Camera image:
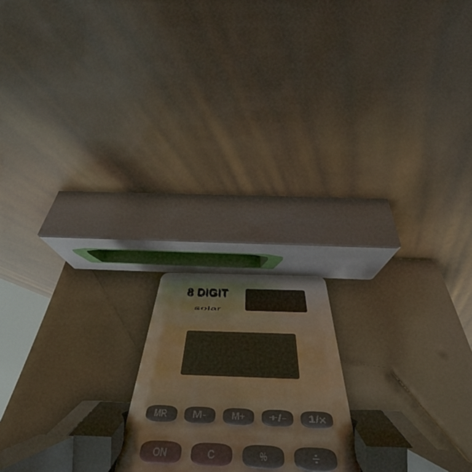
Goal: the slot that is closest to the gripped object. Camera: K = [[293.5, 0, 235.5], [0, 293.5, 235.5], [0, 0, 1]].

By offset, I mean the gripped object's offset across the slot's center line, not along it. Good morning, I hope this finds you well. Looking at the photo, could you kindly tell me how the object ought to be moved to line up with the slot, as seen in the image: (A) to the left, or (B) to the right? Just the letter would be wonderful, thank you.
A

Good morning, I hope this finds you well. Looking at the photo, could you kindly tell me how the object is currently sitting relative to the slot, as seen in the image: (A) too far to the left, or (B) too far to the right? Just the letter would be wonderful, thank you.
B

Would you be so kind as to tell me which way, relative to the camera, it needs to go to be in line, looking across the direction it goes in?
Toward the camera

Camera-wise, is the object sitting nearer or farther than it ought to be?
farther

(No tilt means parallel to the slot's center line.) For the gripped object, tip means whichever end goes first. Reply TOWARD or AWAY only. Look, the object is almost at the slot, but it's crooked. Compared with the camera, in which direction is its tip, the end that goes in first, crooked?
AWAY

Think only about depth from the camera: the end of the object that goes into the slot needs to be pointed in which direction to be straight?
Toward the camera

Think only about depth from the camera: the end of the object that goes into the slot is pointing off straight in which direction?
Away from the camera
